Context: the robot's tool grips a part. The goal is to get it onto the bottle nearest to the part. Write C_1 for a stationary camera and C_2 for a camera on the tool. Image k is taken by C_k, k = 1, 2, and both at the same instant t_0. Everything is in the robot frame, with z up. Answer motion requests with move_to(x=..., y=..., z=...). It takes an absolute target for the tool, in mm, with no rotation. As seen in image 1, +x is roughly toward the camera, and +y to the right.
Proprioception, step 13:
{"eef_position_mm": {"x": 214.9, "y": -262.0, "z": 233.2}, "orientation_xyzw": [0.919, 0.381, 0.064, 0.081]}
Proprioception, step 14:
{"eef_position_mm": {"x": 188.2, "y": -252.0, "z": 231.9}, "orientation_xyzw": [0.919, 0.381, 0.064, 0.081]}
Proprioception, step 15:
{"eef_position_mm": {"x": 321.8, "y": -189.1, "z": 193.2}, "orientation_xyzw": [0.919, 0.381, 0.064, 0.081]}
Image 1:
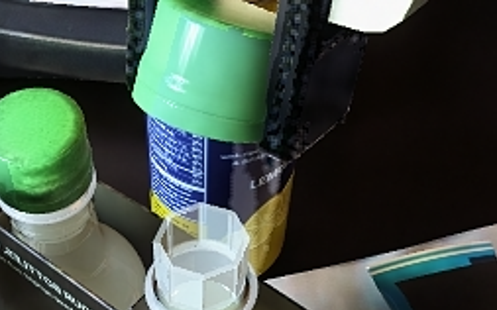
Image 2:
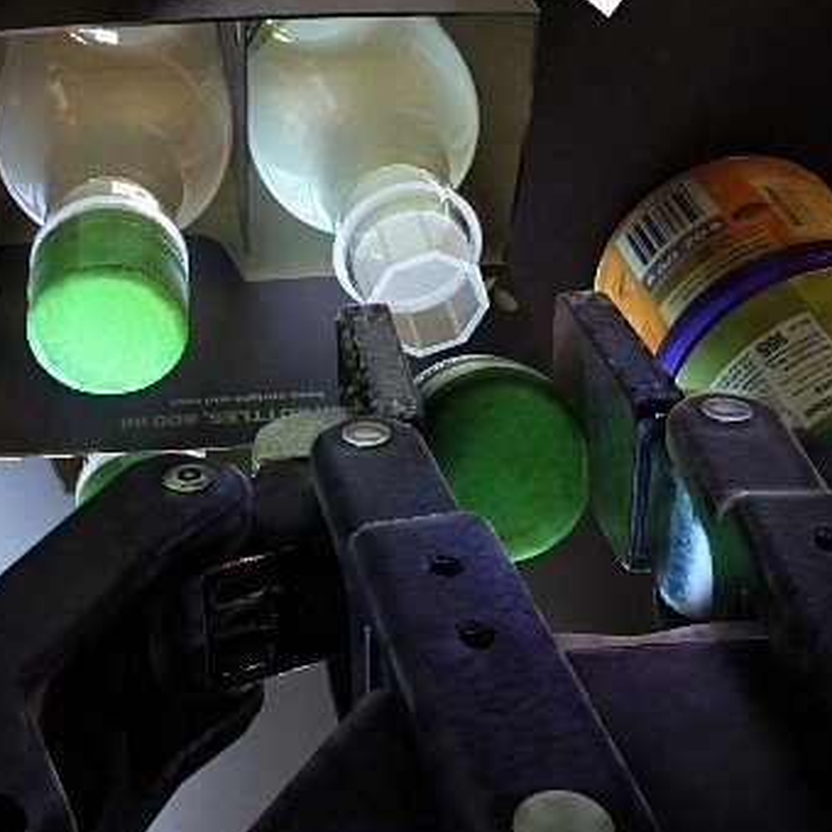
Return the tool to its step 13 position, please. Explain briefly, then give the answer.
Now at {"x": 321.8, "y": -189.1, "z": 193.2}
Move by {"x": -106.9, "y": -72.9, "z": 40.0}
x: 321.8 - 106.9 = 214.9
y: -189.1 - 72.9 = -262.0
z: 193.2 + 40.0 = 233.2
=> move_to(x=214.9, y=-262.0, z=233.2)
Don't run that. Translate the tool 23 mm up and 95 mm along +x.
move_to(x=416.8, y=-189.1, z=216.2)
